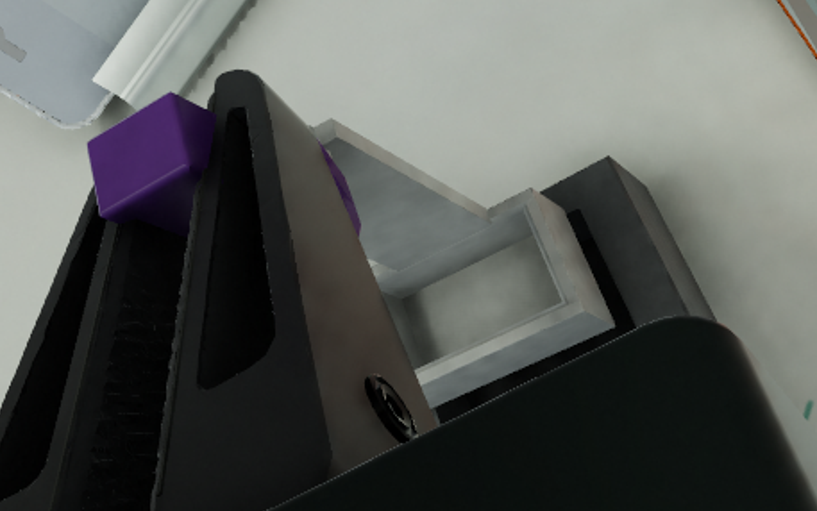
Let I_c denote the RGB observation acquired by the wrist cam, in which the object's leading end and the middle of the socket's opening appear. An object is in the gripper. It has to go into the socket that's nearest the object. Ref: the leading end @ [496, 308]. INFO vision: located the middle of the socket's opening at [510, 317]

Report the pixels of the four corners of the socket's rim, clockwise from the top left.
[396, 299], [577, 205], [641, 337], [442, 430]
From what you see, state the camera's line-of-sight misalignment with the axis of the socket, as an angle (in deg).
24 deg
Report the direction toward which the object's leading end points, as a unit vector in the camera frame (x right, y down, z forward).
[0.55, 0.37, 0.75]
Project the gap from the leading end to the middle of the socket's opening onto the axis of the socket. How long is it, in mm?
3 mm
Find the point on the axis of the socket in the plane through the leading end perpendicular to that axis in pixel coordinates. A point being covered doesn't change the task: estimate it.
[504, 314]
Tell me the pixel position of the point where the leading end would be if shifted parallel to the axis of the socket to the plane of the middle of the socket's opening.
[502, 311]
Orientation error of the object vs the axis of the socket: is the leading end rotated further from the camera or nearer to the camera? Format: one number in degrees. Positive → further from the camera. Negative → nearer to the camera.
1
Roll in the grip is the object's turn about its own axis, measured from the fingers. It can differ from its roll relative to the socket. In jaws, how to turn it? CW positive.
-2°
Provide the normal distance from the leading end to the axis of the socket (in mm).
2 mm
